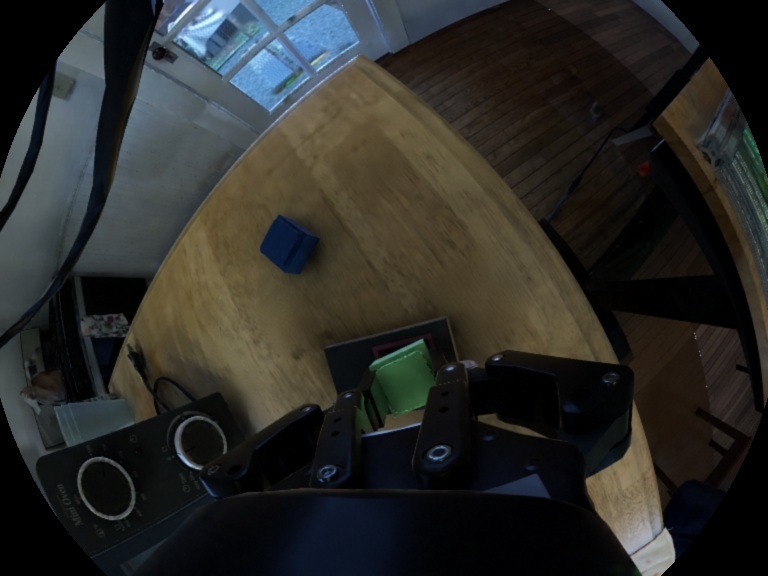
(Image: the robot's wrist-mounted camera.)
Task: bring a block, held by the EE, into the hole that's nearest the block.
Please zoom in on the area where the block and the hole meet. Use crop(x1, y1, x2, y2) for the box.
crop(350, 300, 470, 420)
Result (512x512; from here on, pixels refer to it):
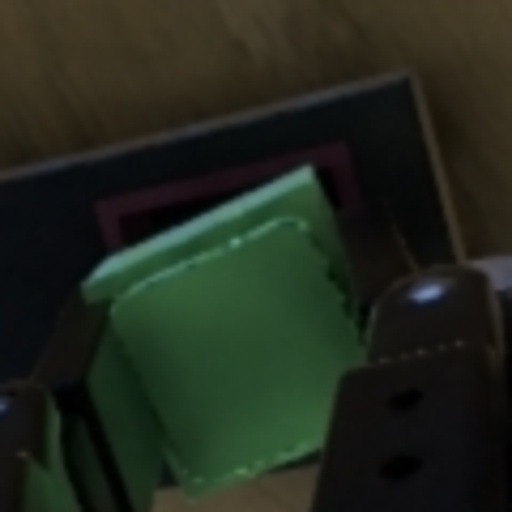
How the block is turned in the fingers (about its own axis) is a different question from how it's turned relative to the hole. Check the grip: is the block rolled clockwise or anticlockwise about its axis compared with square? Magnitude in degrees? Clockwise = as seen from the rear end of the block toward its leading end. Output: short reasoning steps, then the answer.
Across its leading end, its midline runs from (153, 358) to (359, 265)
Square in the fingers, that would run from (147, 343) to (365, 281)
So it's rolled about 9° anticlockwise
Answer: 9° anticlockwise
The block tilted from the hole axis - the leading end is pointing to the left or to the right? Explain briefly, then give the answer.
Leading end at (255, 313)
20 mm back along its center line: (248, 348)
If it were straight, that would be at (223, 361)
The difference has a component of 23.6 px to the right
At about 8.04 px/mm, that's 23.6 / 8.04 = 2.9 mm
Its rear end leans asin(2.9 / 20) = 8° that way, so its leading end points to the left
Answer: left
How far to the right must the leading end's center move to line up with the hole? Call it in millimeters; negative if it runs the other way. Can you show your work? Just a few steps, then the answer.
Leading end at (255, 313), hole at (250, 297)
Gap along the axis ≈ 5.8 mm
Pushed straight in, it lands at (263, 301)
Its miss has a component of 12.8 px to the right
Scale that way ≈ 6.87 px/mm
Offset = 12.8 / 6.87 = 1.9 mm
Answer: -1.9
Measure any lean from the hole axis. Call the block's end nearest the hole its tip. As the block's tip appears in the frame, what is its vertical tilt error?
Tip tilted down
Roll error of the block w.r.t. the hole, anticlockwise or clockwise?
anticlockwise
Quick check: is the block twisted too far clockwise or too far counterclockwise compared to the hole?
counterclockwise
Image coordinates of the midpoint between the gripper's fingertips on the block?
(249, 309)
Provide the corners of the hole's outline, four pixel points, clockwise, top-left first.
(116, 216), (330, 164), (386, 377), (175, 417)
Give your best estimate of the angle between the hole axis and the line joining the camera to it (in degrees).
20
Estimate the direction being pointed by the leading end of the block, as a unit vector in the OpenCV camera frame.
[0.14, 0.09, 0.99]
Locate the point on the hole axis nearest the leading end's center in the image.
(242, 309)
